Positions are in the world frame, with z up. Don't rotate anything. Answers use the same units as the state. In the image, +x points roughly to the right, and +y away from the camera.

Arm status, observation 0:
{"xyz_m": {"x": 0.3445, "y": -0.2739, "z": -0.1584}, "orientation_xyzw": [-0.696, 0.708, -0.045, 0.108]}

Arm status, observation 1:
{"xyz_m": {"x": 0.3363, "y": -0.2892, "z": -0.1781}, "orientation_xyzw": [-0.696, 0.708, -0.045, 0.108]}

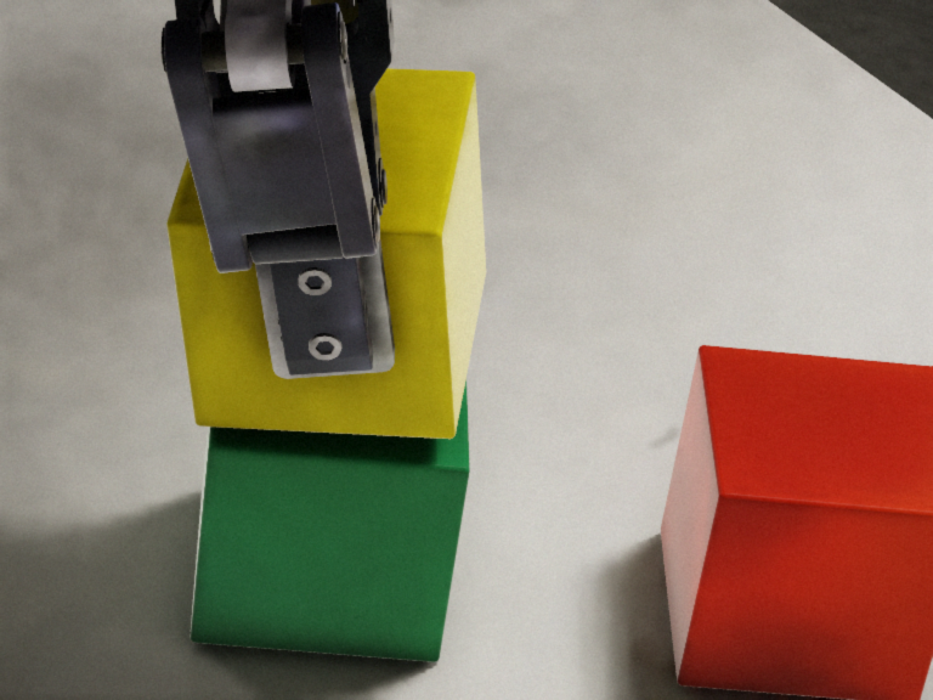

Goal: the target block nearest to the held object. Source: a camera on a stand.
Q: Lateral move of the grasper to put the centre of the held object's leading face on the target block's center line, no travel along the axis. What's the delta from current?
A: {"x": 0.0002, "y": -0.0002, "z": 0.0000}
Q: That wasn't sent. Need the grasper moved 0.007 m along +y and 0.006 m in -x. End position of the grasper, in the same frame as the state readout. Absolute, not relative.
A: {"x": 0.3303, "y": -0.2822, "z": -0.1781}
